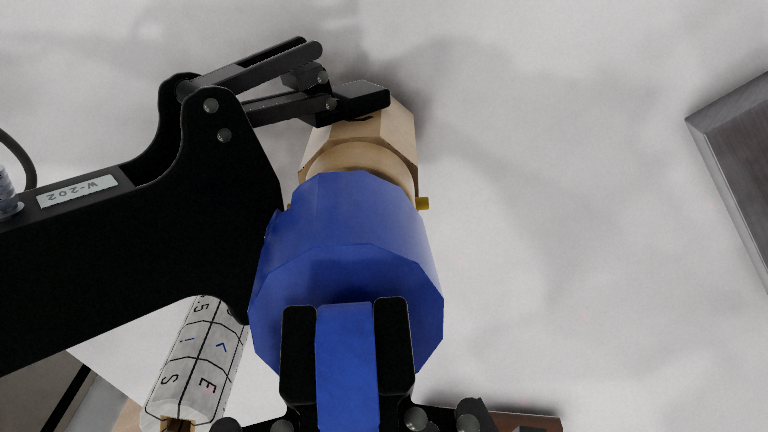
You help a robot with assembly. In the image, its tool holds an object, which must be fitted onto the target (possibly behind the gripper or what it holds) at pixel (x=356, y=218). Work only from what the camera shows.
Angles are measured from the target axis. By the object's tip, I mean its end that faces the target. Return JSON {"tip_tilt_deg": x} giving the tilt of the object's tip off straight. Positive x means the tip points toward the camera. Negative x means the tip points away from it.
{"tip_tilt_deg": -3}

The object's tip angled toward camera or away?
away

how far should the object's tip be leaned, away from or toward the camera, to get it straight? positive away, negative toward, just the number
-3°

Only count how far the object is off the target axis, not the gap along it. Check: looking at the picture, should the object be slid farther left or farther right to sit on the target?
Farther right

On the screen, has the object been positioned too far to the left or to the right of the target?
It has been positioned too far to the left.

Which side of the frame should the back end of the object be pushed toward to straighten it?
Left

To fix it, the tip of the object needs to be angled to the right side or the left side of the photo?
It needs to be angled to the right side.

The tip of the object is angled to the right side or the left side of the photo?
It is angled to the left side.

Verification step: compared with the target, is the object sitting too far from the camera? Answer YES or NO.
YES

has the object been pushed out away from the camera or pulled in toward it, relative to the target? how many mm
pushed out away from the camera, 2.3 mm

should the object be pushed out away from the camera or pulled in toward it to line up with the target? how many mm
pulled in toward the camera, 2.3 mm
